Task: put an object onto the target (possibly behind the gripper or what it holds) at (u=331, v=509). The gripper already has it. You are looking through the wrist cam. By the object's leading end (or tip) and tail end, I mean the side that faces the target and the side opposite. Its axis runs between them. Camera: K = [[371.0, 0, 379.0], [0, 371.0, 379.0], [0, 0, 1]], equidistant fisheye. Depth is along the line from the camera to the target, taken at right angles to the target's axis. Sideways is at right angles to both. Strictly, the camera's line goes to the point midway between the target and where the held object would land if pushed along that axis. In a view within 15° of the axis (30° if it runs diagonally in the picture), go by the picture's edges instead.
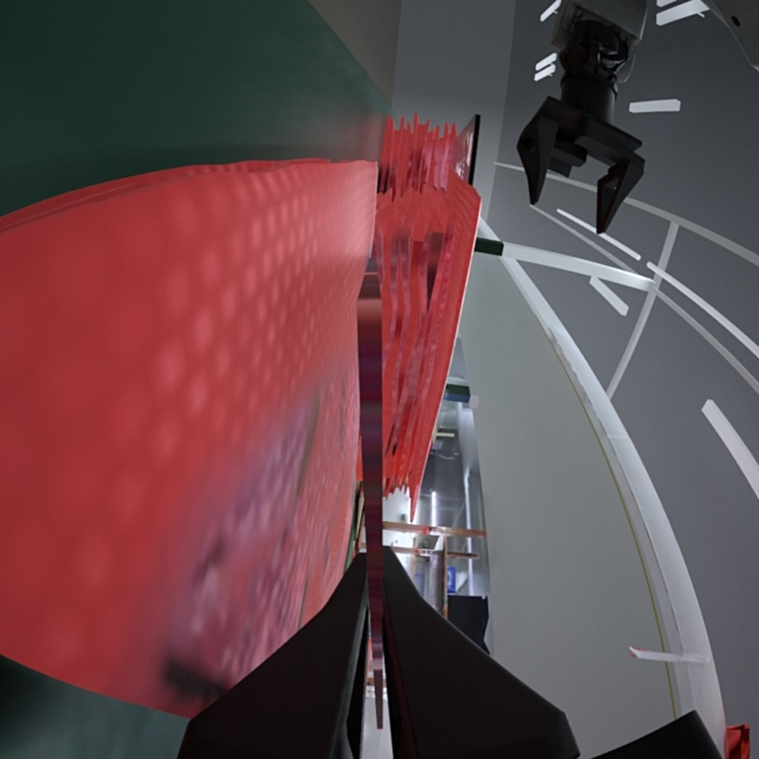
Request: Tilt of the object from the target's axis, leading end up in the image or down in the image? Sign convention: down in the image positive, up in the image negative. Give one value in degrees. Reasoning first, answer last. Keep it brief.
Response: Leading end at [372, 521]
10 mm back along its center line: [392, 521]
If it were straight, that would be at [392, 523]
The difference has a component of 2.9 px up in the image
At about 1.98 px/mm, that's 2.9 / 1.98 = 1.5 mm
Its tail end leans asin(1.5 / 10) = 9° that way, so its leading end points down in the image
Answer: 9
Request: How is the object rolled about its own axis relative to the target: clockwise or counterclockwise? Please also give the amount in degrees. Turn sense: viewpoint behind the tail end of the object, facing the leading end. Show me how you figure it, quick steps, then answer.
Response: Across its leading end, its midline runs from [372, 435] to [373, 671]
Matched to the target, that would run from [371, 417] to [373, 680]
So it's rolled about 11° clockwise
Answer: 11° clockwise
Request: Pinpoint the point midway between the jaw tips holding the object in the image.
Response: [374, 564]
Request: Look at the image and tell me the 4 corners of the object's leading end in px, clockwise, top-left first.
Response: [369, 243], [374, 552], [377, 732], [356, 312]
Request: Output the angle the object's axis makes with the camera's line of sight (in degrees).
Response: 89
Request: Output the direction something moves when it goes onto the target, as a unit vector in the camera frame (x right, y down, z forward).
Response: [-0.99, -0.13, 0.04]
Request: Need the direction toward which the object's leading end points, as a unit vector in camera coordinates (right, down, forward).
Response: [-1.00, 0.01, -0.01]
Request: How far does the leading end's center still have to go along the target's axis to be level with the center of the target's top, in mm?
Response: 20.1 mm
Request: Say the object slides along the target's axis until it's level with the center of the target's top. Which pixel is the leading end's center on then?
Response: [332, 515]
